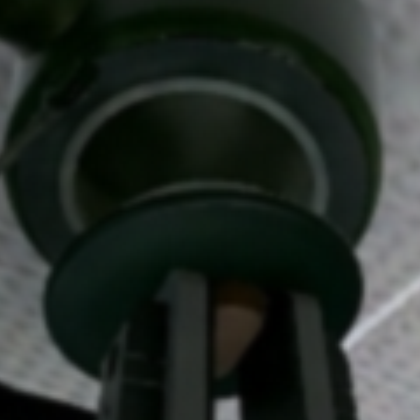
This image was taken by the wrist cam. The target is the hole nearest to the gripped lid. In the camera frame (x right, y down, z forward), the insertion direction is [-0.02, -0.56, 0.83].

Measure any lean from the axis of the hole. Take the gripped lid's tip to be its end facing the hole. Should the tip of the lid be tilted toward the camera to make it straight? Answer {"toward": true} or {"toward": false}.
{"toward": false}
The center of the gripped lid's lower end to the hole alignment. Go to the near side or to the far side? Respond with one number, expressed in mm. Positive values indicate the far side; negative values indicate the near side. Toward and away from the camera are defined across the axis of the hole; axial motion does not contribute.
-4
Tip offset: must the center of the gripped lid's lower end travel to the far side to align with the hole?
no
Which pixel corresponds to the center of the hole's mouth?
(194, 197)
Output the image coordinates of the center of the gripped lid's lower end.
(203, 263)
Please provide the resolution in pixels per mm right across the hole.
4.5
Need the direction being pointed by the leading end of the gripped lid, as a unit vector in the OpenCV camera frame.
[-0.10, -0.64, 0.76]
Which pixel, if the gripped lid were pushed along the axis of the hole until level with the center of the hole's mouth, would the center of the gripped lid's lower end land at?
(205, 212)
